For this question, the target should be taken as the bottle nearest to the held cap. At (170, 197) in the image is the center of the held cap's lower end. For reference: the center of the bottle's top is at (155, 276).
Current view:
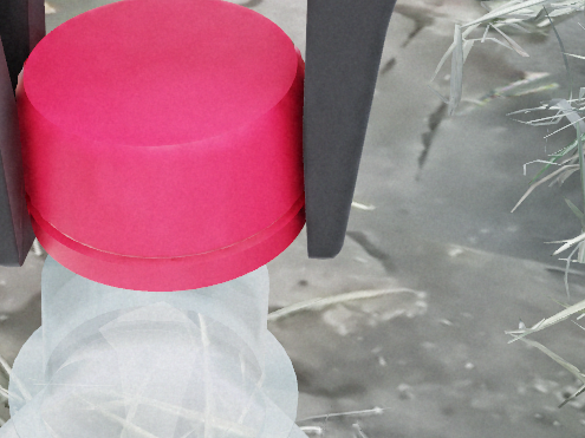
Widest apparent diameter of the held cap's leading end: 284 px
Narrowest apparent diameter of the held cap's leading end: 175 px
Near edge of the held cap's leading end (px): (168, 292)
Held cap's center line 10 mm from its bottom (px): (164, 124)
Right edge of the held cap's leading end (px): (312, 191)
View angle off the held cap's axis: 53°
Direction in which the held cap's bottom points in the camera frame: [0.07, 0.88, 0.47]
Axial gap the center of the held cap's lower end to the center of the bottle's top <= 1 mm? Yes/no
No
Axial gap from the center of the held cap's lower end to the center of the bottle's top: 0.51 cm
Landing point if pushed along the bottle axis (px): (169, 233)
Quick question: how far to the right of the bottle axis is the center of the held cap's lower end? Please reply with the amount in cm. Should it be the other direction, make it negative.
0.14
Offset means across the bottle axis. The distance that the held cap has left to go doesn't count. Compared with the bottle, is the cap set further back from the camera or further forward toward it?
Further back
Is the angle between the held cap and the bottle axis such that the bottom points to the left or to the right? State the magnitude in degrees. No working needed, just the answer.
5° right
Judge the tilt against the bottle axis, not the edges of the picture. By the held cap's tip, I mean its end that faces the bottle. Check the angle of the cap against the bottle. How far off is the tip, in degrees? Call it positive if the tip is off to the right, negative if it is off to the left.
+5°
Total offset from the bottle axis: 0.76 cm
